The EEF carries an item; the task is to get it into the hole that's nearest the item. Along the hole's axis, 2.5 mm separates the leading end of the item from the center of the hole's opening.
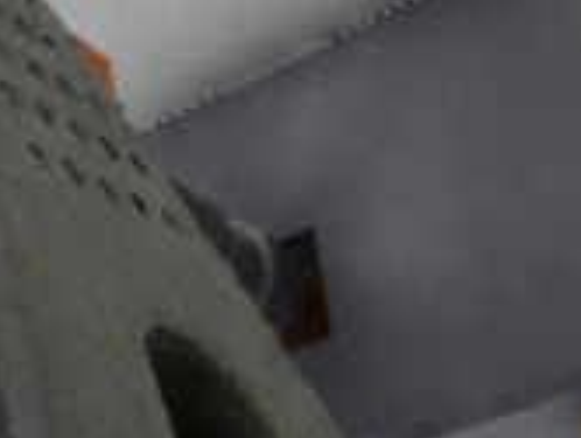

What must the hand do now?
Swing the item's rear end 13° further from the camera, pivoting on its leading end. Then guide it straight in.
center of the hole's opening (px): (279, 297)
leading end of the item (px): (264, 290)
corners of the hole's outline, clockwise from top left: (230, 261), (314, 226), (332, 336), (243, 370)
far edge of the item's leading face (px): (227, 269)
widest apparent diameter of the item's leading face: 101 px
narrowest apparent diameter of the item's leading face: 84 px
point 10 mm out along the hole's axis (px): (205, 255)
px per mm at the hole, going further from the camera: 9.3
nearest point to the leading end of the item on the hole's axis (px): (261, 287)
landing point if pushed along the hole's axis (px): (282, 300)
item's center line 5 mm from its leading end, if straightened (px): (227, 269)
